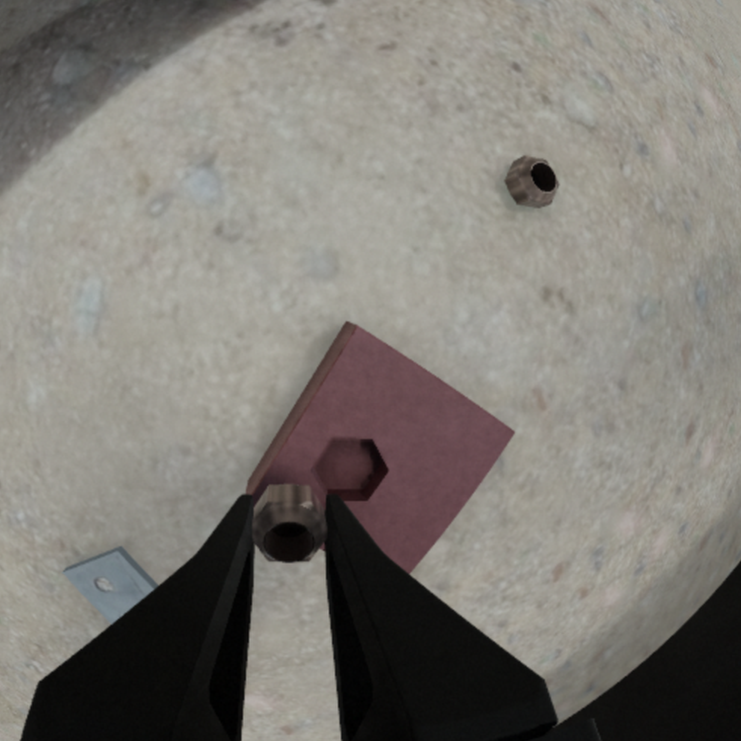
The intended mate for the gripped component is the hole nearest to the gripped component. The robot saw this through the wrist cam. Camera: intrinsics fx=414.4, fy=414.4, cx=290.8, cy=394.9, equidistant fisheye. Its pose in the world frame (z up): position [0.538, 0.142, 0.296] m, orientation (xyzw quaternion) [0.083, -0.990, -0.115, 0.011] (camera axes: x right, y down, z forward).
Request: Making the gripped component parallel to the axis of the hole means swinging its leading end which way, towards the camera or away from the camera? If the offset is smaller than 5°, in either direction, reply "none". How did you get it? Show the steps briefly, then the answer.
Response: If it were straight, the gripped component would be seen about 29° from end-on
It's seen about 31° from end-on
Its rear end leans 31 - 29 = 2° away from the camera, so its leading end points towards the camera
Answer: none
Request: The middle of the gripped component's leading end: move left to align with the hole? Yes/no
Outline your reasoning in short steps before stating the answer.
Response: Leading end at [288, 512], hole at [350, 470]
Gap along the axis ≈ 23.8 mm
Pushed straight in, it lands at [289, 477]
Its miss has a component of 61.7 px left
Scale that way ≈ 2.96 px/mm
Offset = 61.7 / 2.96 = 20.8 mm
Answer: no
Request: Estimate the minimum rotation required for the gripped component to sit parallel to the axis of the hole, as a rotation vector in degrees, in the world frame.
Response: [1, 1, 0]
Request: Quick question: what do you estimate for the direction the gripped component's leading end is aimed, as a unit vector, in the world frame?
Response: [0.01, -0.02, -1.00]
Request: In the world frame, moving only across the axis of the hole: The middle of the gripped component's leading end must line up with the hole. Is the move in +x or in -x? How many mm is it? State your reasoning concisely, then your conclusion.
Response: Move right ≈ 20.8 mm, along [-0.94, -0.33, 0.00]
Move away from the camera ≈ 1.0 mm, along [-0.33, 0.94, 0.00]
x: 20.8 × -0.94 + 1.0 × -0.33 = -19.9 mm
Answer: -x, 19.9 mm
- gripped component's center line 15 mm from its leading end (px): [288, 541]
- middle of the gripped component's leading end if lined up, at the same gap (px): [361, 503]
